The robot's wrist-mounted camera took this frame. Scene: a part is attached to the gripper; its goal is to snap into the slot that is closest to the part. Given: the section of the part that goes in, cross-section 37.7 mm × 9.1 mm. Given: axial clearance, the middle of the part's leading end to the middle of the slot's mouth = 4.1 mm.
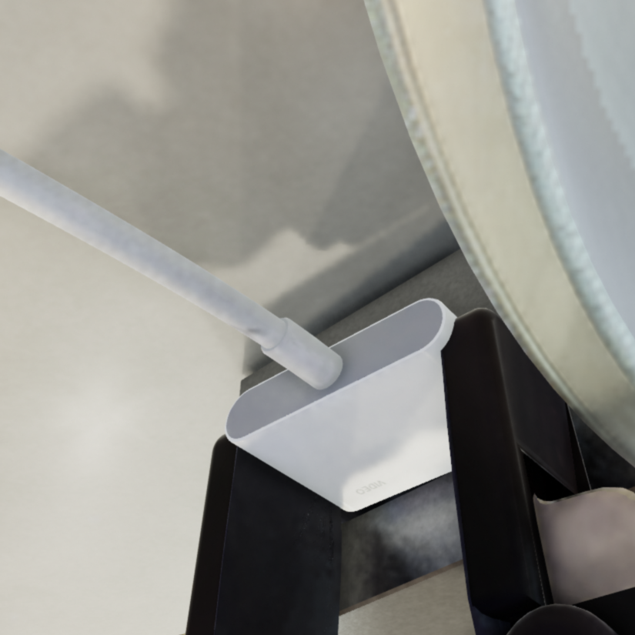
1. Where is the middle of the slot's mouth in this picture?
(416, 458)
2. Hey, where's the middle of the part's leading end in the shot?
(434, 453)
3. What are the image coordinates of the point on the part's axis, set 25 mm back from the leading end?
(332, 373)
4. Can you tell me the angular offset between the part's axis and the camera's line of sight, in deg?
43
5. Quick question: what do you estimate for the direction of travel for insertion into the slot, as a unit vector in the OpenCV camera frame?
[0.60, 0.57, 0.56]
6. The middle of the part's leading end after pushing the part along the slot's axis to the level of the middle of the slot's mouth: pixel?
(449, 463)
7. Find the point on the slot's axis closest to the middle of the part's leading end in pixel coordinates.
(401, 448)
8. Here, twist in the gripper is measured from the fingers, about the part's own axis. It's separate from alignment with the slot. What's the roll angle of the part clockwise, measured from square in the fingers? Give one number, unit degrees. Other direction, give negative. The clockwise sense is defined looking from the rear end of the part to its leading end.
-1
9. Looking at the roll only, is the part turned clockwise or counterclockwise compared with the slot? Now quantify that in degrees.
2° clockwise
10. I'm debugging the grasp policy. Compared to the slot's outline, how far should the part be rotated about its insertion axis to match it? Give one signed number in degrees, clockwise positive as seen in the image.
-2°
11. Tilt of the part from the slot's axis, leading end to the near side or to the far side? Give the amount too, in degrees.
1° to the far side
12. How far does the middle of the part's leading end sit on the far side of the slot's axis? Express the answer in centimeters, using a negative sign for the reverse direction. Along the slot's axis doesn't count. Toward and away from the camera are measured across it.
-0.65
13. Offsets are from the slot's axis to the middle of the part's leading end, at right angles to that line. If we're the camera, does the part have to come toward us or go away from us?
away from us
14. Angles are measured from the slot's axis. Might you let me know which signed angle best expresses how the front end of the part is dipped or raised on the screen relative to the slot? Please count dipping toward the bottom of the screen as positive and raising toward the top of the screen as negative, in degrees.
+2°
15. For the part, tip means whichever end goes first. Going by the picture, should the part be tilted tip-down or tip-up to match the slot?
tip-up
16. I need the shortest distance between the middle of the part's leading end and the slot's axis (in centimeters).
0.69
